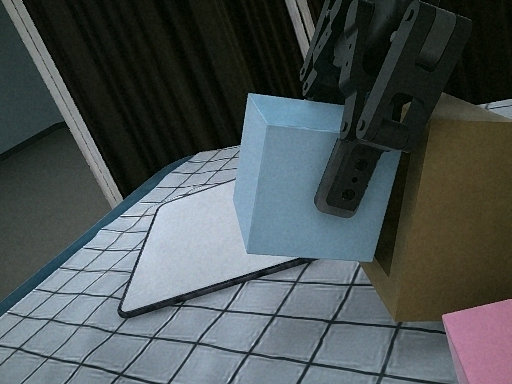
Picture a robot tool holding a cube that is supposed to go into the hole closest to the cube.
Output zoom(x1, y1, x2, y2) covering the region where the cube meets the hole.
zoom(140, 20, 450, 330)
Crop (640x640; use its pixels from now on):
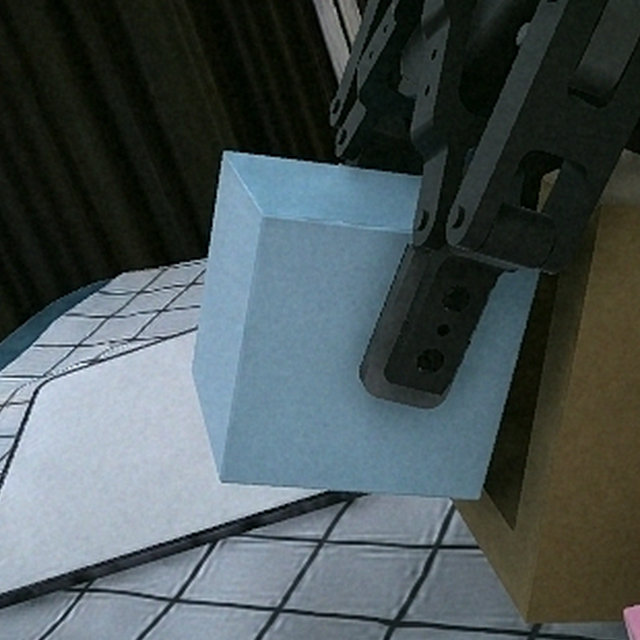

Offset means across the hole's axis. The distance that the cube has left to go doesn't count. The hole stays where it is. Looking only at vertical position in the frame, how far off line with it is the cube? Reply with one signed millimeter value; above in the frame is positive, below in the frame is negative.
+4.5 mm

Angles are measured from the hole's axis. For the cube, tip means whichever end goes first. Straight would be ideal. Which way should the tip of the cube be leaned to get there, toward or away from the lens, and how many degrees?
Toward the lens, 4.0°

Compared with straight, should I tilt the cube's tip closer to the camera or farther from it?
Closer to the camera.

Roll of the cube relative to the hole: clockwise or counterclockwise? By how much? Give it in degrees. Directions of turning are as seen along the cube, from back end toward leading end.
clockwise, 1.8°

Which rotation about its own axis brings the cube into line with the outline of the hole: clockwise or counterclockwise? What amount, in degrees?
counterclockwise, 1.8°

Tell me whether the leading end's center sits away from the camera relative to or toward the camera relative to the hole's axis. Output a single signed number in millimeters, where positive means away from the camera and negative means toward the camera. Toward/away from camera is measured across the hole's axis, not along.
1.4
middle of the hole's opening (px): (487, 346)
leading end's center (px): (467, 330)
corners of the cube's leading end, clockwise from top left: (454, 177), (551, 247), (482, 502), (405, 391)
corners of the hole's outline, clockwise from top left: (465, 184), (563, 251), (514, 534), (433, 414)
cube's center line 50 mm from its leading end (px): (296, 314)
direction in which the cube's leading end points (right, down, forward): [0.98, 0.08, 0.19]
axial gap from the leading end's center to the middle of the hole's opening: 5.5 mm
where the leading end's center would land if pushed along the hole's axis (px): (486, 330)
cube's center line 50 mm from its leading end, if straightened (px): (293, 326)
